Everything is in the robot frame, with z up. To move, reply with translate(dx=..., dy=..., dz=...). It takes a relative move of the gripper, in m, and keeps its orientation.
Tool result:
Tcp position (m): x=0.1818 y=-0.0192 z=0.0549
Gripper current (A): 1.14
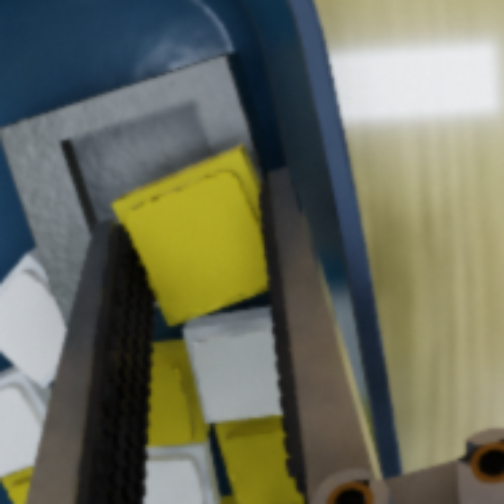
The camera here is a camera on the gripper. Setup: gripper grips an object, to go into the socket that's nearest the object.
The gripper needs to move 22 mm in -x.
translate(dx=-0.0220, dy=0.0000, dz=0.0000)
